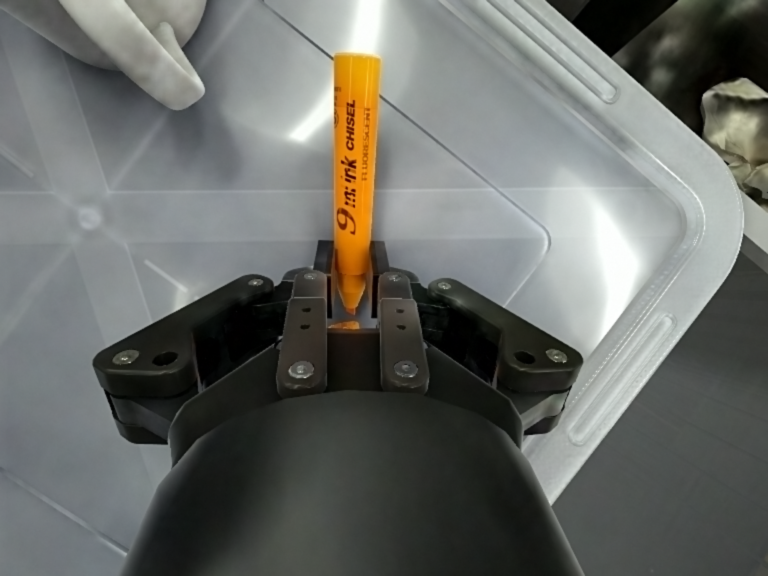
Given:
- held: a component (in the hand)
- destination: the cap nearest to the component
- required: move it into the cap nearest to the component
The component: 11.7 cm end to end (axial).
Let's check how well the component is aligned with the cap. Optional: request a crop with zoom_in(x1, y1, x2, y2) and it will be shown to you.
zoom_in(290, 250, 390, 350)
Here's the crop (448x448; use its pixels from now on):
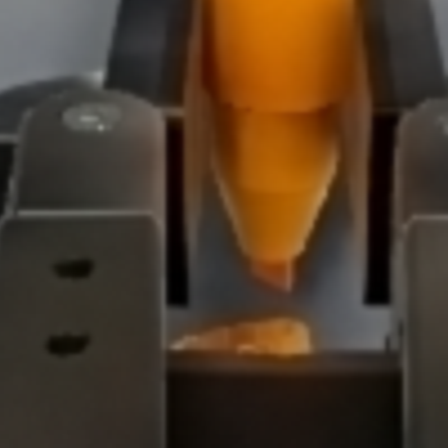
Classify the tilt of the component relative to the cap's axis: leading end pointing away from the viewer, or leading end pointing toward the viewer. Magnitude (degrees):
22° away
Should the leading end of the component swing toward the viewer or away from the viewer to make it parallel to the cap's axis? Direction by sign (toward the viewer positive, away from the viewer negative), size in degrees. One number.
22
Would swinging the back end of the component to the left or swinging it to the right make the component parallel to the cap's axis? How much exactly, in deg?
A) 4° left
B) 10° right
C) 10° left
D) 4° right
C
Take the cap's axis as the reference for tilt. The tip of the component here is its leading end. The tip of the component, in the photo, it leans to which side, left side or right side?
left
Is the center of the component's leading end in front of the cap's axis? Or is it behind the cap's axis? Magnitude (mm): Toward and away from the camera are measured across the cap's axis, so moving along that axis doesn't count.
Can't tell exactly from this view: somewhere between 7.0 mm in front and 6.0 mm behind. A closer look or another angle would help.
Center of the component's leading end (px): (275, 287)
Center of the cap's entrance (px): (237, 336)
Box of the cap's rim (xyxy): [179, 322, 294, 351]
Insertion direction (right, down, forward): [0.16, 0.98, 0.10]
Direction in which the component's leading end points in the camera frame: [-0.06, 0.89, 0.44]
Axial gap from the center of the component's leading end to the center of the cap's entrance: 4.9 mm
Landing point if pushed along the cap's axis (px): (283, 327)
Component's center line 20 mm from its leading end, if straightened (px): (246, 118)
